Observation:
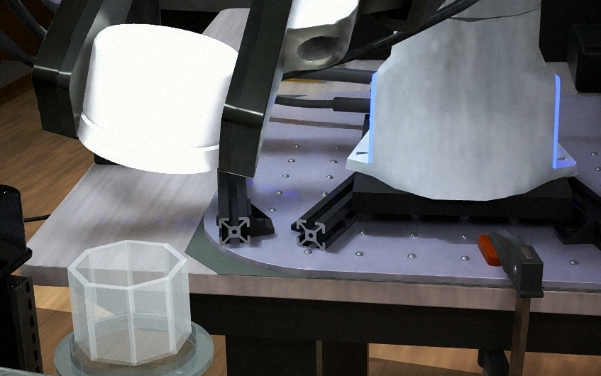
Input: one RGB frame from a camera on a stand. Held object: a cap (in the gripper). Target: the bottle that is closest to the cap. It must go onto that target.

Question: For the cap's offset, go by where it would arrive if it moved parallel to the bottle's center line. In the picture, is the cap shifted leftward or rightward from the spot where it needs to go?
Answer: It's shifted rightward.

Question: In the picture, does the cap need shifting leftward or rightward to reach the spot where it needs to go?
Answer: It needs shifting leftward.

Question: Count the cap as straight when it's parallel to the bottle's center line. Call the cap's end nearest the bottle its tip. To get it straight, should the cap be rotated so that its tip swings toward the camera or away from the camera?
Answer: Toward the camera

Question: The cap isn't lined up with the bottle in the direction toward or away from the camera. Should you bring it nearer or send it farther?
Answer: Farther

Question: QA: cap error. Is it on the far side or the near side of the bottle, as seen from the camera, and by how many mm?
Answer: Near side, 1 mm

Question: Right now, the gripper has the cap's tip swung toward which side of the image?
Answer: Left
